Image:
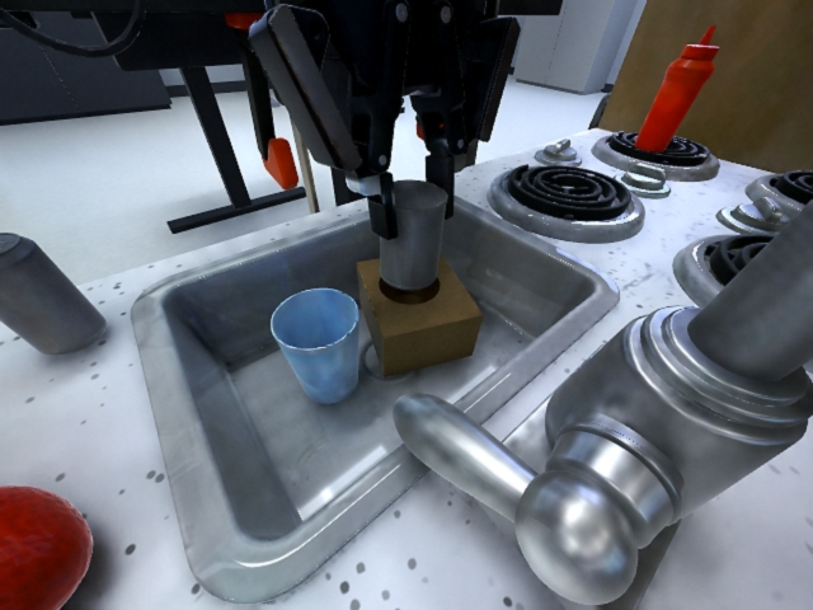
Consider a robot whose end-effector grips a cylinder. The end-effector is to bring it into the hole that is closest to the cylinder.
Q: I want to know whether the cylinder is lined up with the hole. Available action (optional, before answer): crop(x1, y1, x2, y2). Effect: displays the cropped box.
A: crop(310, 140, 520, 350)
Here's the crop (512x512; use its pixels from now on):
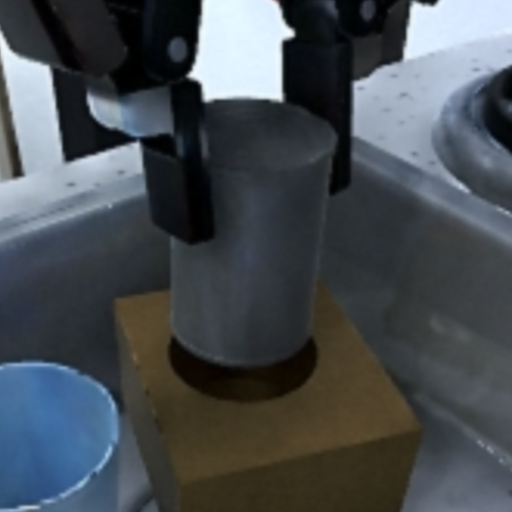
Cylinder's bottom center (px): (241, 321)
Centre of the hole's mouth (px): (243, 350)
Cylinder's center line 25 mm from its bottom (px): (245, 251)
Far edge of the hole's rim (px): (245, 305)
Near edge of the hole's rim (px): (241, 402)
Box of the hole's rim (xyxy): [168, 305, 317, 402]
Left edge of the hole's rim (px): (168, 347)
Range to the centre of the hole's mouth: 23.4 cm
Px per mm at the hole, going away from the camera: 2.1
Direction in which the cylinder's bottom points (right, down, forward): [-0.04, 0.72, 0.69]
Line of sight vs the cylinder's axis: 52°
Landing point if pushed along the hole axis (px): (240, 336)
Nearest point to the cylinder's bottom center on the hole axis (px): (243, 335)
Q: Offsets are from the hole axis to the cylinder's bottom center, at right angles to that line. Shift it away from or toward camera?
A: Toward
